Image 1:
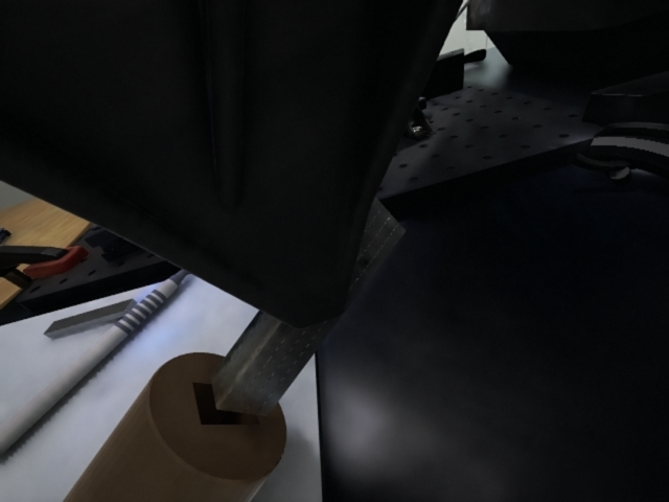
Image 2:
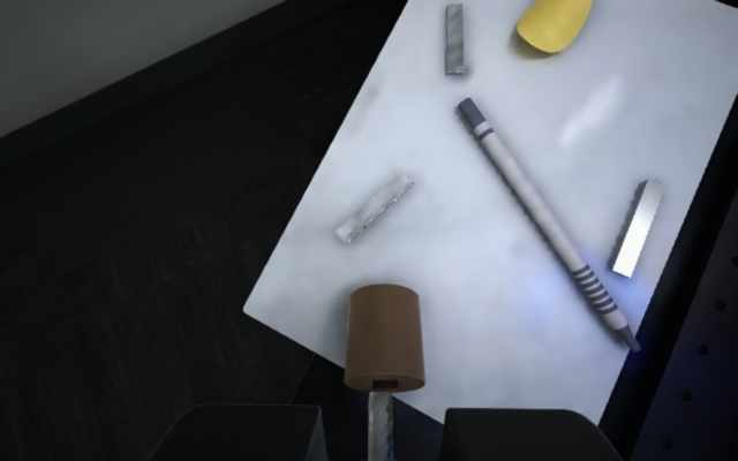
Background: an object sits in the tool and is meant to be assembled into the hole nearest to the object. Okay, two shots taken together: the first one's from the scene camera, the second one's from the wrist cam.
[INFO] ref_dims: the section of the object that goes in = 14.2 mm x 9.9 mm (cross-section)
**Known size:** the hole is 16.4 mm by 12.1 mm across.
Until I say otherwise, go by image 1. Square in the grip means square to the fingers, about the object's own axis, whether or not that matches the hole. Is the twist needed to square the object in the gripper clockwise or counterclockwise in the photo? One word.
counterclockwise
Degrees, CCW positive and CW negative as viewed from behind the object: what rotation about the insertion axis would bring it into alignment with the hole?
4°
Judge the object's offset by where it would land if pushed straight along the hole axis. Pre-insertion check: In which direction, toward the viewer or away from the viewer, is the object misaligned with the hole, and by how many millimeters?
Toward the viewer, 1.7 mm
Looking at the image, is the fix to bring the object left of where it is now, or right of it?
The fix is to bring it left.
